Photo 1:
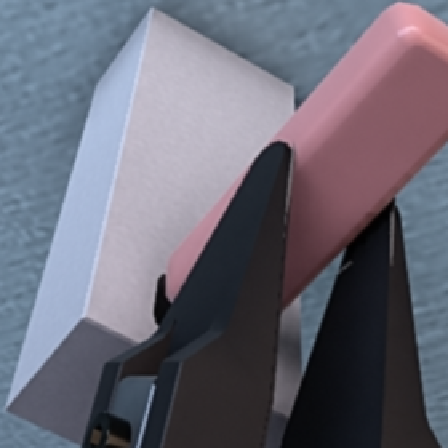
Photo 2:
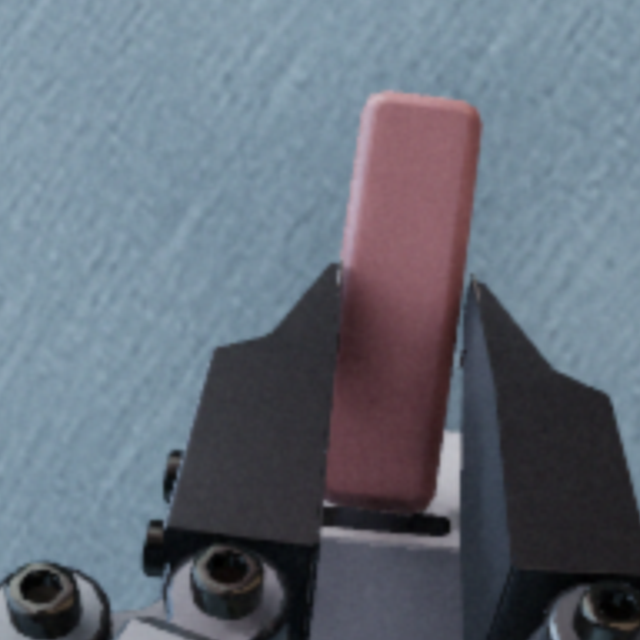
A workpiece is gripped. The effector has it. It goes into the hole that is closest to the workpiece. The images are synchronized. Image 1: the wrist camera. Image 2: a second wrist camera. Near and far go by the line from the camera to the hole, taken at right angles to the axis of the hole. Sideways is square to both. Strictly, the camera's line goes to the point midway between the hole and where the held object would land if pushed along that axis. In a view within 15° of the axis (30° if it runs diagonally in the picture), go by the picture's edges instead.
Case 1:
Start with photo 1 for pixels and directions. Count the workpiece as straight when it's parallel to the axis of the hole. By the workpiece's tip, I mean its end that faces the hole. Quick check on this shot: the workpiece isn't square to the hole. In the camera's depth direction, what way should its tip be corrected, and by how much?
Away from the camera, 7°

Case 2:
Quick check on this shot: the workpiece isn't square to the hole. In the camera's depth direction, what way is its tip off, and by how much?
Toward the camera, 7°

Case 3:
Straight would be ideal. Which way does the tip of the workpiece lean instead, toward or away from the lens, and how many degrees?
Toward the lens, 7°

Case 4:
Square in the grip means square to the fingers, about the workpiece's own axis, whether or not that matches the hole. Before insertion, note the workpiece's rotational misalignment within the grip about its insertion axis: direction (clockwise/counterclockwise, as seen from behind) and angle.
Clockwise, 5°

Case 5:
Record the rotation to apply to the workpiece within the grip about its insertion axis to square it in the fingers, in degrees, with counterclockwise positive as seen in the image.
+5°

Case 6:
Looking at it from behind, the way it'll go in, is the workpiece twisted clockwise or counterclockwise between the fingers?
clockwise

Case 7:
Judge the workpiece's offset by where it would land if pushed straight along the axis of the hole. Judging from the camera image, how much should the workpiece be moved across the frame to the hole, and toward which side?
1.9 mm toward the right

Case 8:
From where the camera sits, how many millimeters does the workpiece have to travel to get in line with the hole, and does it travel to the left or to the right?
1.9 mm, to the right

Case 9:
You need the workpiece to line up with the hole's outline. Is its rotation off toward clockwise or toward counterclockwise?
It's off toward counterclockwise.

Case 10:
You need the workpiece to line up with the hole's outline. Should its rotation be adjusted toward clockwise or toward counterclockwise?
It should be adjusted toward clockwise.
